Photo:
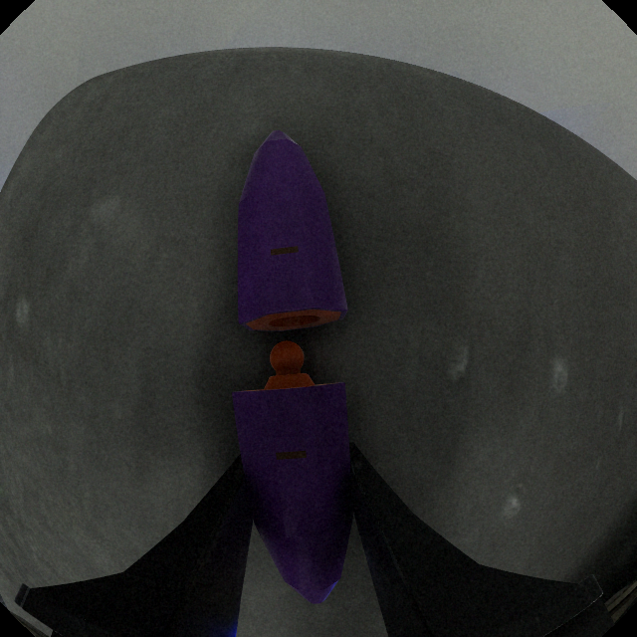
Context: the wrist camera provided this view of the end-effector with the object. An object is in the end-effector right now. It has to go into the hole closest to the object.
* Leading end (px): (285, 341)
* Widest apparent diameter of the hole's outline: 51 px
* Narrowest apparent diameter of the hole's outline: 9 px
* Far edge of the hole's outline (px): (294, 325)
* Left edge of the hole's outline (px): (269, 323)
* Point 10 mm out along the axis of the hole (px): (297, 351)
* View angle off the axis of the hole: 80°
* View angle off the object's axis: 82°
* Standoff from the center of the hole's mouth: 0.62 cm
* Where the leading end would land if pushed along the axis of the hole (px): (283, 322)
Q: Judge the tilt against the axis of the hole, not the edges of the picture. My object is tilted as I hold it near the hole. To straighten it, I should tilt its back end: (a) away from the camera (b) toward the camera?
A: a
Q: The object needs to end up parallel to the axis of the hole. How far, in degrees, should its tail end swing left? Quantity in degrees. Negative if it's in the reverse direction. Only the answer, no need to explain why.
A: -1
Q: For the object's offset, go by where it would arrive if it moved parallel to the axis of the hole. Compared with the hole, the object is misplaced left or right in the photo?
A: Left
